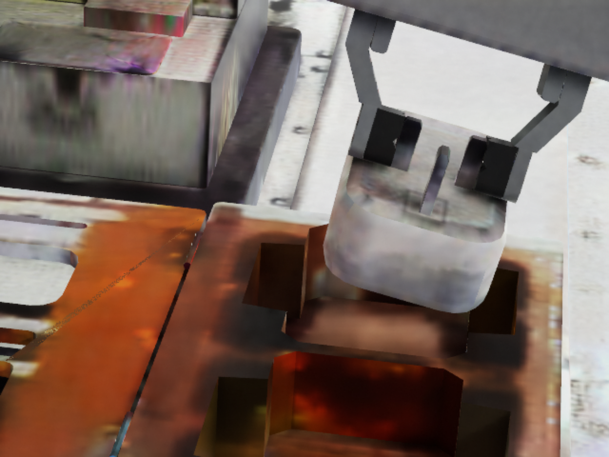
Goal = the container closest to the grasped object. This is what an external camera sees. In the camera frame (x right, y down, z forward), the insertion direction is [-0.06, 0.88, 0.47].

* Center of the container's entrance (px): [384, 287]
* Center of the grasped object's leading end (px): [407, 243]
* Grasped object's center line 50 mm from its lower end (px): [449, 118]
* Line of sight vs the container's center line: 60.7°
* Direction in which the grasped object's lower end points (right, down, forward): [-0.24, 0.82, 0.51]
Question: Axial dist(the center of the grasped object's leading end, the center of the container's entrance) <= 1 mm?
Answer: No
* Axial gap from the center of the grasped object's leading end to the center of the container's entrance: 17.4 mm
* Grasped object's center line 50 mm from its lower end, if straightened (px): [420, 109]
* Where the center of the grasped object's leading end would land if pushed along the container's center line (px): [403, 288]
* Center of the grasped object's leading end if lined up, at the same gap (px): [388, 242]
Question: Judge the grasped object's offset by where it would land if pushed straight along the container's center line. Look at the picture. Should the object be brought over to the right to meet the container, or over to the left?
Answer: left
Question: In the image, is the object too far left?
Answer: No
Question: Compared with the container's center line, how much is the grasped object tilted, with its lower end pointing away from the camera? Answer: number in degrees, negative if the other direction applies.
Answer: 3.0
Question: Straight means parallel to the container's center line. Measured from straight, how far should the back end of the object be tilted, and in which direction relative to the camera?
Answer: 3.0°, away from the camera
